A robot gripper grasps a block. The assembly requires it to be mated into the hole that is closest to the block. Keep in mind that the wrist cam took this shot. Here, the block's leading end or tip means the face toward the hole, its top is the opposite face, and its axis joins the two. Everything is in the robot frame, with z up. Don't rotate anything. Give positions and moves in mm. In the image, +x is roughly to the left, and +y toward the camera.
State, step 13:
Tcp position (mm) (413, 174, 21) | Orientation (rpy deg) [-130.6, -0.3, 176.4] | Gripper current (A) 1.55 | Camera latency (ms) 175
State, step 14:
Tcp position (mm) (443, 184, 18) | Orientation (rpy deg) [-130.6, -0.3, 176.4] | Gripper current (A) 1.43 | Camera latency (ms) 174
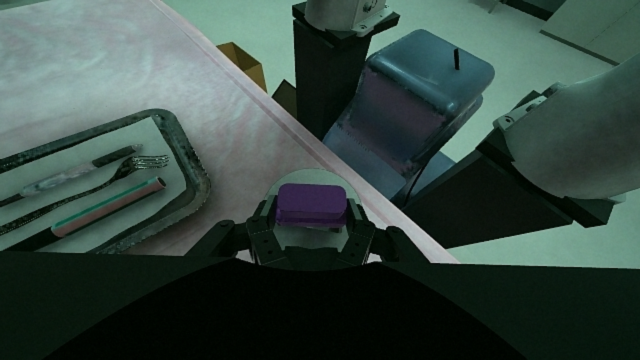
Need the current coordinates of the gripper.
(443, 184, 18)
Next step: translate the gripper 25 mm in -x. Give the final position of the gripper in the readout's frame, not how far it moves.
(418, 184, 18)
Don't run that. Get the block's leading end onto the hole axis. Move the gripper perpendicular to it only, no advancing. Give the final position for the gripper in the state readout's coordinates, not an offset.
(441, 182, 18)
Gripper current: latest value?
1.43 A
